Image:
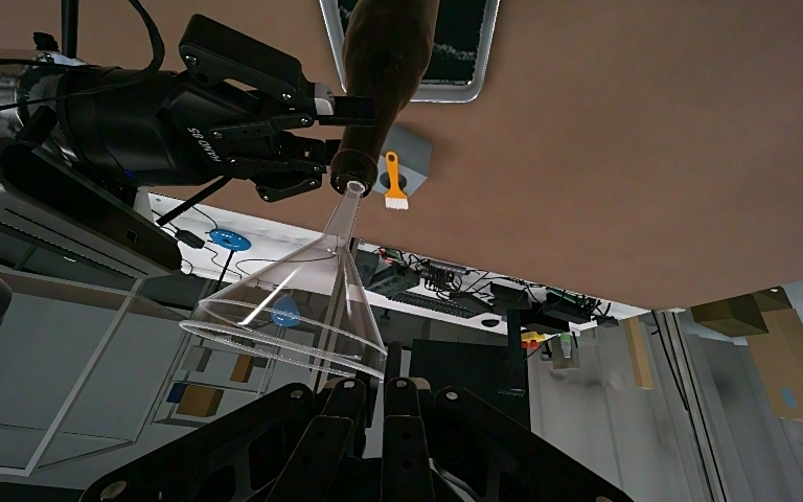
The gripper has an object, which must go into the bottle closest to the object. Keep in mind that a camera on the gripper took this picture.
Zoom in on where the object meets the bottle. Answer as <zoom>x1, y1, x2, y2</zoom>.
<zoom>280, 150, 390, 260</zoom>
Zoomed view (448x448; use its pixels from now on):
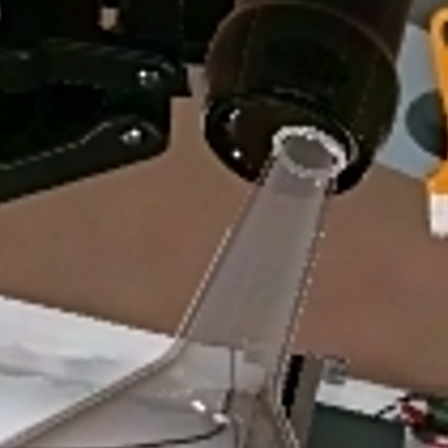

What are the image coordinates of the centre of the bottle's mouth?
(286, 147)

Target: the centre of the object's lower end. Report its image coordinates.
(310, 149)

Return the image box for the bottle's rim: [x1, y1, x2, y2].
[226, 106, 345, 184]

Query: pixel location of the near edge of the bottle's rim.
(295, 110)

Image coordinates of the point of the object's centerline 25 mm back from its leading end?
(262, 270)

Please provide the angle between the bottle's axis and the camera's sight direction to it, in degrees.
53

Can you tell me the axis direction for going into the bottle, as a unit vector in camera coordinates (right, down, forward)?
[0.14, -0.88, 0.45]

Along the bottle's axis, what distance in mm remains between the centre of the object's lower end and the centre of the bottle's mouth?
2 mm

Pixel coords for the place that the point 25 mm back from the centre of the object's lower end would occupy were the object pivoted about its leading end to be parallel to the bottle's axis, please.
(276, 275)

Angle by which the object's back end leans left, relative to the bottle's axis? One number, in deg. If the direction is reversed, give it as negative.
5

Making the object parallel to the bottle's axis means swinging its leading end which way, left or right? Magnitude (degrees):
5 degrees left

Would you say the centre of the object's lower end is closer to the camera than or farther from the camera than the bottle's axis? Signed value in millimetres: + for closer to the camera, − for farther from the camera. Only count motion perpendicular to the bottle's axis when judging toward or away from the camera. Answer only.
4

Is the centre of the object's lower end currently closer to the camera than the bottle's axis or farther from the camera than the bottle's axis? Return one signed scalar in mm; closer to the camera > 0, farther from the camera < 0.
4

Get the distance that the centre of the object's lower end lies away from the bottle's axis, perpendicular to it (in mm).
5
